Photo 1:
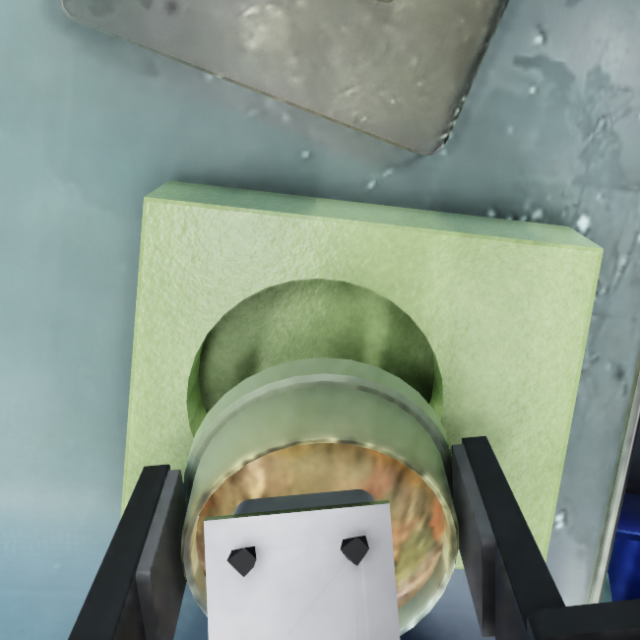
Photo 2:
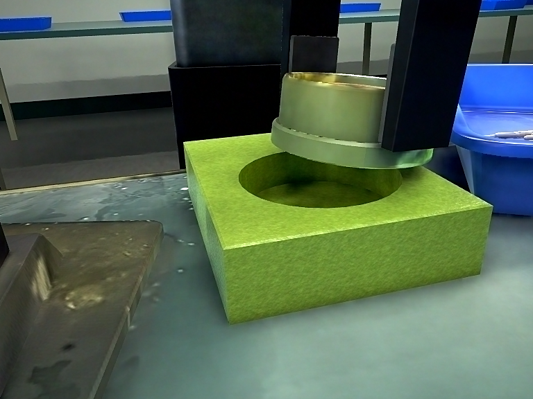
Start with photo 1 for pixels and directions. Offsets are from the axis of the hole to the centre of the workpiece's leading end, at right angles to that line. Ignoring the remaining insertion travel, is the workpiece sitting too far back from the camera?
Yes.
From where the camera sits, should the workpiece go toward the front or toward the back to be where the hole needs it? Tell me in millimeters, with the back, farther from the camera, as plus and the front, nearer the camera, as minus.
-16.5 mm
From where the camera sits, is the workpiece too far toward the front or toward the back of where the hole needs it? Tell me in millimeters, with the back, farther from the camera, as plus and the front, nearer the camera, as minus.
+16.5 mm
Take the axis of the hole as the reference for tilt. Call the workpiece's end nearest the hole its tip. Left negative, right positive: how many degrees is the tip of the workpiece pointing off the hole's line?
-2°
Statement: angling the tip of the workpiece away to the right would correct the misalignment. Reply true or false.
true
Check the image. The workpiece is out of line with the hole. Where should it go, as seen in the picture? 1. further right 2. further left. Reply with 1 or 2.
2
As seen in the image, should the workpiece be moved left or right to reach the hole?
Left
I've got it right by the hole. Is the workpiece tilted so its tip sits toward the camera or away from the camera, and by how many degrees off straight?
Tip toward the camera, 7°
